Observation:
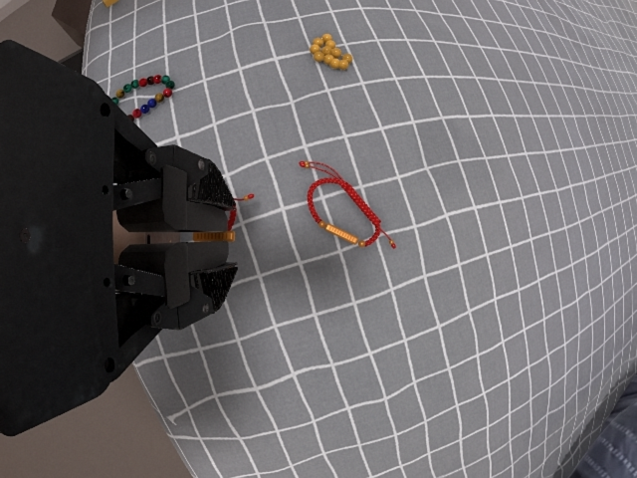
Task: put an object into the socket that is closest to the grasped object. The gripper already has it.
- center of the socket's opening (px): (148, 240)
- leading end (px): (193, 236)
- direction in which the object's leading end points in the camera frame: [-1.00, 0.00, 0.07]
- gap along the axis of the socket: 34.0 mm
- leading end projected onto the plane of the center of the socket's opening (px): (148, 236)
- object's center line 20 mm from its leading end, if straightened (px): (221, 236)
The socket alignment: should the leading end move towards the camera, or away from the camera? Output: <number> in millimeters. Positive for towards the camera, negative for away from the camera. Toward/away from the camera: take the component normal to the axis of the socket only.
-0.1
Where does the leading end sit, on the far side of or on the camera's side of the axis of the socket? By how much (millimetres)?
0.1 mm to the camera's side
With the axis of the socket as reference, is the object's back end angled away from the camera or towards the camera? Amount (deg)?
11° towards
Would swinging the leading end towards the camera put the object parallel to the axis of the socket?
yes
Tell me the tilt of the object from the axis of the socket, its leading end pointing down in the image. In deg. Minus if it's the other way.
0
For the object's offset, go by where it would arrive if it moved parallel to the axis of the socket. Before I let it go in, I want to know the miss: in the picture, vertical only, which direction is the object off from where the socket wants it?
Up
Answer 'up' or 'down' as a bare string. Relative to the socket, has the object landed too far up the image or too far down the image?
up
